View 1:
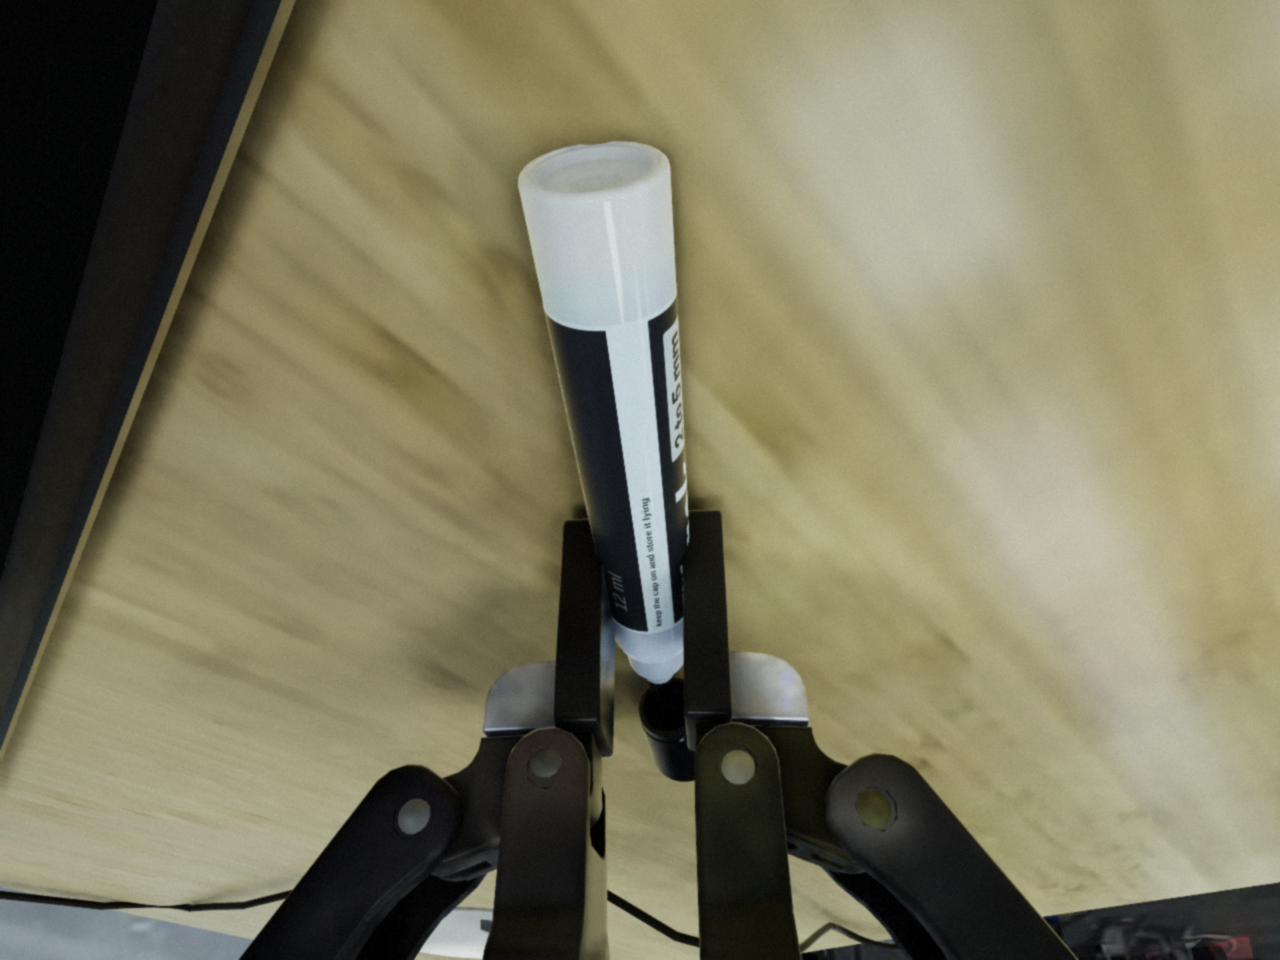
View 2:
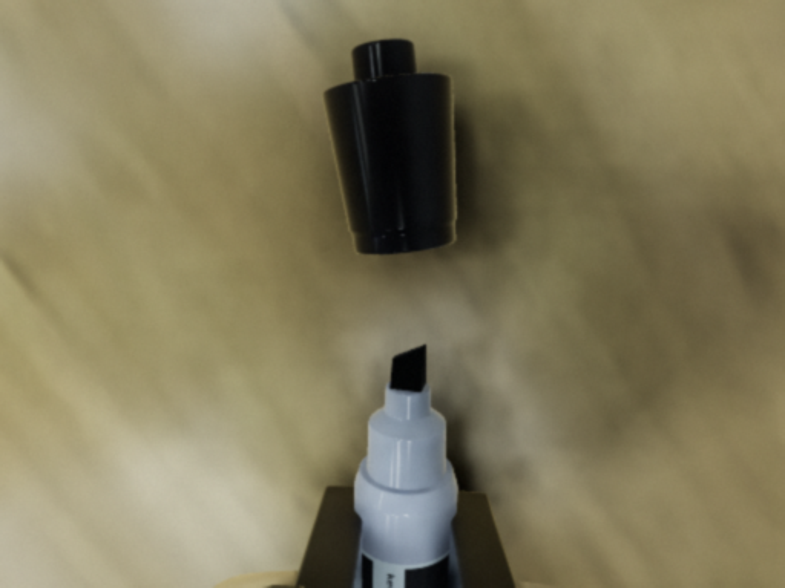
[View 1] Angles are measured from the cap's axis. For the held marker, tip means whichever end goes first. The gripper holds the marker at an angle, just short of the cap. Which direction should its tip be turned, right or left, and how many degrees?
Right, 8.1 degrees
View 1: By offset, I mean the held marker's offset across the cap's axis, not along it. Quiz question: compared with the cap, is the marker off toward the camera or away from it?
Toward it
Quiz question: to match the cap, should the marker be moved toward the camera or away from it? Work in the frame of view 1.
Away from it
